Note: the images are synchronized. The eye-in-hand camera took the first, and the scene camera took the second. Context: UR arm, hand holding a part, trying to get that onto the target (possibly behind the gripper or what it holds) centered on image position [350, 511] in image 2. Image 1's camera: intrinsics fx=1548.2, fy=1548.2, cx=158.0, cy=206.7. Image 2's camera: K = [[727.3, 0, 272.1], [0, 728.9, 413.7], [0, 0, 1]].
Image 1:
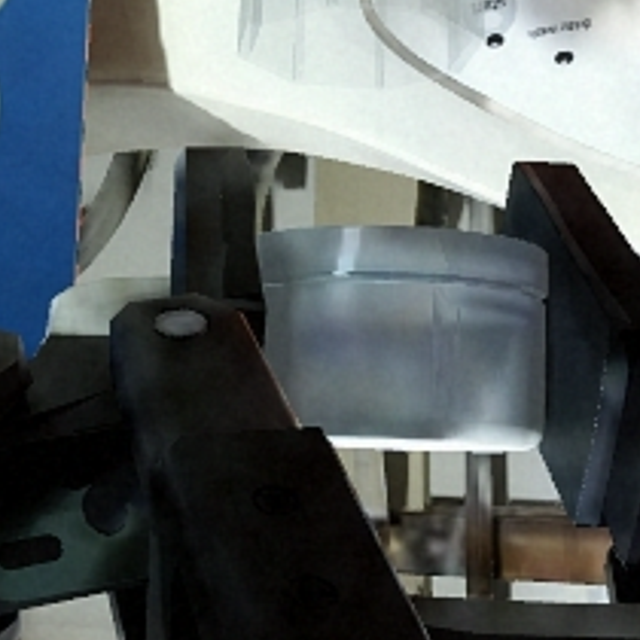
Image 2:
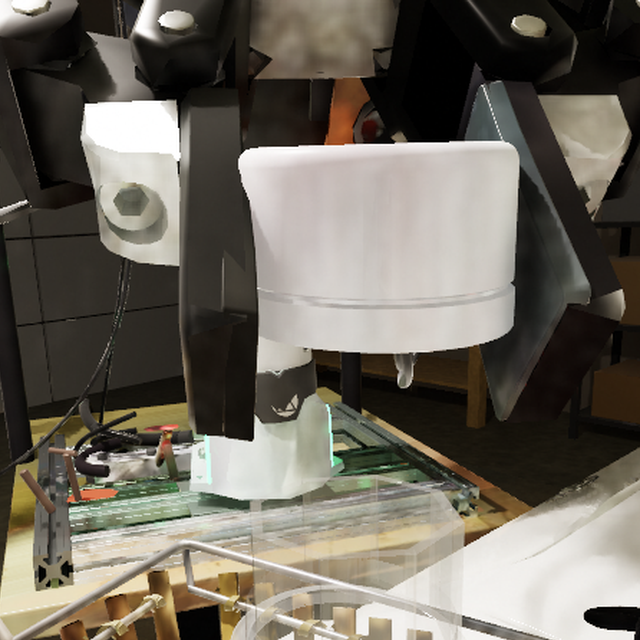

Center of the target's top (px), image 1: [356, 49]
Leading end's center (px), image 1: [390, 250]
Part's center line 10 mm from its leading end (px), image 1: [388, 349]
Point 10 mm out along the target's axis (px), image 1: [354, 138]
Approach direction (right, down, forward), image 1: [0.06, -0.97, 0.26]
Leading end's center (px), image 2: [371, 320]
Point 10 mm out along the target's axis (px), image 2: [349, 432]
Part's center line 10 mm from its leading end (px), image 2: [373, 233]
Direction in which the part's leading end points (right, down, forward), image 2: [0.03, 0.94, 0.34]
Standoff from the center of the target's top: 0.0227 m
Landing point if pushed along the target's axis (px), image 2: [373, 499]
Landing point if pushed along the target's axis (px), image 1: [393, 40]

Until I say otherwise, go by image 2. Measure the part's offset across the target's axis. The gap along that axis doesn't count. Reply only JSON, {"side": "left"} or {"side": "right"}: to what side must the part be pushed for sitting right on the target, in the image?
{"side": "left"}

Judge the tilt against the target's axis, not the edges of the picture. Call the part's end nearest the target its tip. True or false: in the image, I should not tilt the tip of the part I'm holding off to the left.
True

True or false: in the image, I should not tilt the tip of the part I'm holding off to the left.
True

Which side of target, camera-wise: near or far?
Far.

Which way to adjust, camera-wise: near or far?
Near.

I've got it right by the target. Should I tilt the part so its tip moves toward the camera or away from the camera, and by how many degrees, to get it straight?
Tip toward the camera, 4°

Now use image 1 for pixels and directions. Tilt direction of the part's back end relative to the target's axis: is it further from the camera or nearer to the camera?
Further

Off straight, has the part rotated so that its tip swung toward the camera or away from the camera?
Toward the camera
